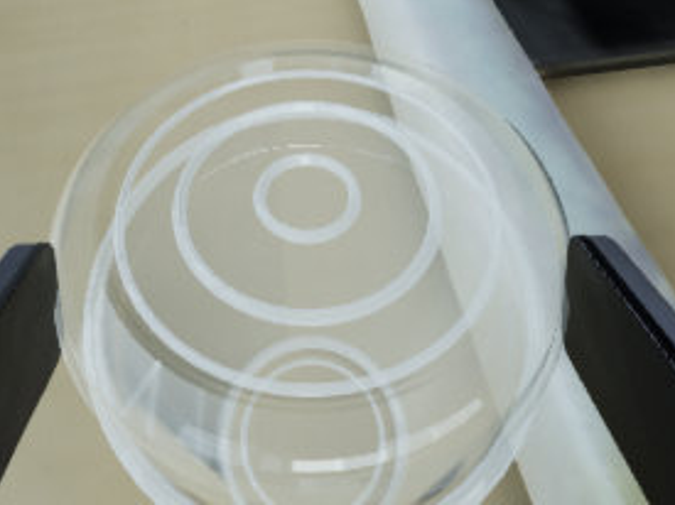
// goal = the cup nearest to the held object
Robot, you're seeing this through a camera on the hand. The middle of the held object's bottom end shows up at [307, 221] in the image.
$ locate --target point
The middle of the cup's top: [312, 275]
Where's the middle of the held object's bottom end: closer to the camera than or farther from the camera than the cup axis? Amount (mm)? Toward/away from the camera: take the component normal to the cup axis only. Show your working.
Bottom at [307, 221], cup at [312, 275]
Gap along the axis ≈ 13.7 mm
Pushed straight on, it lands at [308, 254]
Its miss has a component of 20.3 px farther from the camera
Scale that way ≈ 4.56 px/mm
Offset = 20.3 / 4.56 = 4.5 mm
=> farther, 4.5 mm
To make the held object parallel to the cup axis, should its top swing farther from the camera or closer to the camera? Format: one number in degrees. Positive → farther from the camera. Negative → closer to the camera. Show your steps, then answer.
If it were straight, the held object would be seen about 30° from end-on
It's seen about 36° from end-on
Its top leans 36 - 30 = 6° farther from the camera, so its bottom points closer to the camera
=> -6
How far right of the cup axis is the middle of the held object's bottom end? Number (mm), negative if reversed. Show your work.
Bottom at [307, 221], cup at [312, 275]
Gap along the axis ≈ 13.7 mm
Pushed straight on, it lands at [308, 254]
Its miss has a component of 3.8 px left
Scale that way ≈ 4.79 px/mm
Offset = 3.8 / 4.79 = 0.8 mm
=> -0.8
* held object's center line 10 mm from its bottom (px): [307, 189]
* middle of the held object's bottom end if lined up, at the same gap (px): [312, 242]
